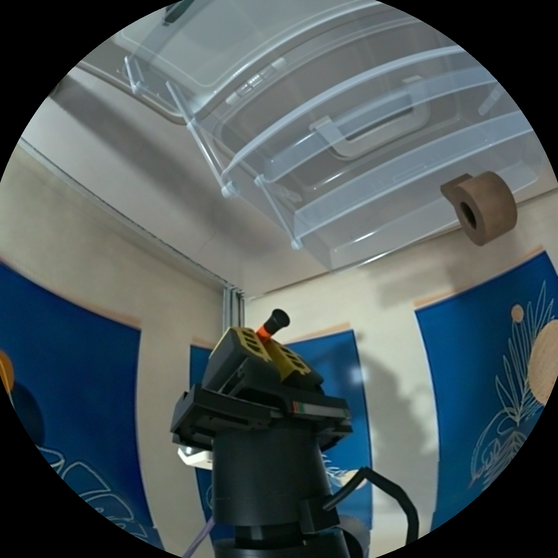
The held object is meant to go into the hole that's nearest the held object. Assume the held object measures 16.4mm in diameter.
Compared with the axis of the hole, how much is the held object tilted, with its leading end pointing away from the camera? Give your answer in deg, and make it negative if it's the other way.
-4
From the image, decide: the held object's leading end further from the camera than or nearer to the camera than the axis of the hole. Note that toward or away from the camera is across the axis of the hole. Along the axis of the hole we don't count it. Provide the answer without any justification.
Nearer
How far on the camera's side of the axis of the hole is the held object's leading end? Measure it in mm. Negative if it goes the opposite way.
11.7
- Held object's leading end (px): (282, 316)
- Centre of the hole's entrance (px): (468, 216)
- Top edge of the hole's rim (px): (461, 202)
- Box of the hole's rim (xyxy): [460, 201, 476, 231]
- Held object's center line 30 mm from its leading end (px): (261, 336)
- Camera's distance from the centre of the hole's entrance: 15.1 cm
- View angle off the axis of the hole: 65°
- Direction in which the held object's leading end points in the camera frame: [0.57, -0.65, -0.50]
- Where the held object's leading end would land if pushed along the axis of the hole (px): (482, 230)
